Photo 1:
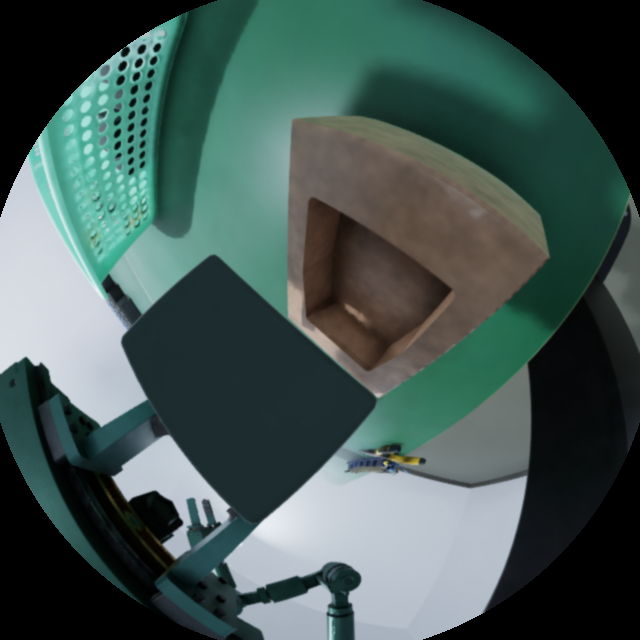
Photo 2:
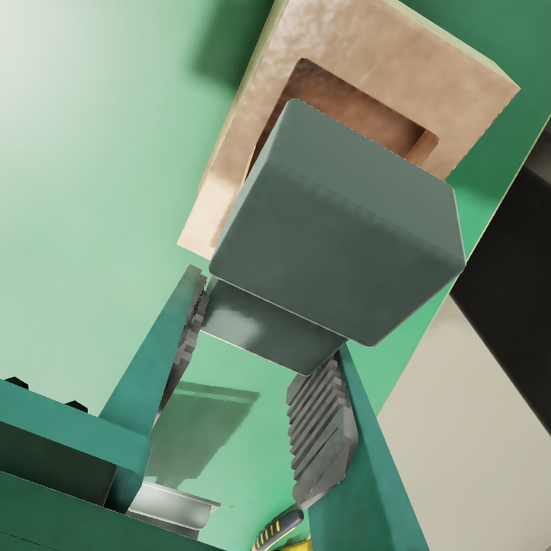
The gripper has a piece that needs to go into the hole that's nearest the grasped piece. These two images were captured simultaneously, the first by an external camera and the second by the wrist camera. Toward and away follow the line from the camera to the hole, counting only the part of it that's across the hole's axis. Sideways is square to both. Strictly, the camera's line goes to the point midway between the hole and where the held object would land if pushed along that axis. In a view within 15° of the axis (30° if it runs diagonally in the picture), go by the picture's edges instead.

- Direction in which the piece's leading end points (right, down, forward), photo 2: [0.18, -0.69, 0.71]
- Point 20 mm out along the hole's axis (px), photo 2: (313,215)
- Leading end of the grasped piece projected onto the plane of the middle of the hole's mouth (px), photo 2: (319,184)
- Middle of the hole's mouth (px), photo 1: (351,306)
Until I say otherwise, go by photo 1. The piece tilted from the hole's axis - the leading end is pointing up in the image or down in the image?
Up
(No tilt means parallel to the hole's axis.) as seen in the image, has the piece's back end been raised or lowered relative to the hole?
it's been lowered.
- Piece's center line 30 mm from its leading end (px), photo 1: (223,428)
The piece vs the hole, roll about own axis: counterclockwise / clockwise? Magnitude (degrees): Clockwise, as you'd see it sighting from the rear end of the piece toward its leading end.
0°
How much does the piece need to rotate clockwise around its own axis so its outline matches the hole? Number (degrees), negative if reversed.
0
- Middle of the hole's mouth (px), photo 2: (318,185)
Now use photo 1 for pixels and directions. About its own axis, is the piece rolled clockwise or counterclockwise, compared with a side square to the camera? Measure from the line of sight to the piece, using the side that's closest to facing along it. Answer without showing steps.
Counterclockwise
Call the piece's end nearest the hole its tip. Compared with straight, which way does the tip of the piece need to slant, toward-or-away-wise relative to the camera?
Away from the camera
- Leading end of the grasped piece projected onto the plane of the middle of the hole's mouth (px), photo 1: (352,306)
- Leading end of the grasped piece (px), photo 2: (313,227)
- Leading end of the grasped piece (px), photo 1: (294,358)
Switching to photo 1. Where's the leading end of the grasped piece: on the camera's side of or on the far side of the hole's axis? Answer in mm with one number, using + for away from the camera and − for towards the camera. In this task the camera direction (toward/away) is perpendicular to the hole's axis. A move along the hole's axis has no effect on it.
-1
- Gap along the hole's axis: 28 mm
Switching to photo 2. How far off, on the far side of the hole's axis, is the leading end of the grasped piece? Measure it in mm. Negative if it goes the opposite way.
-1
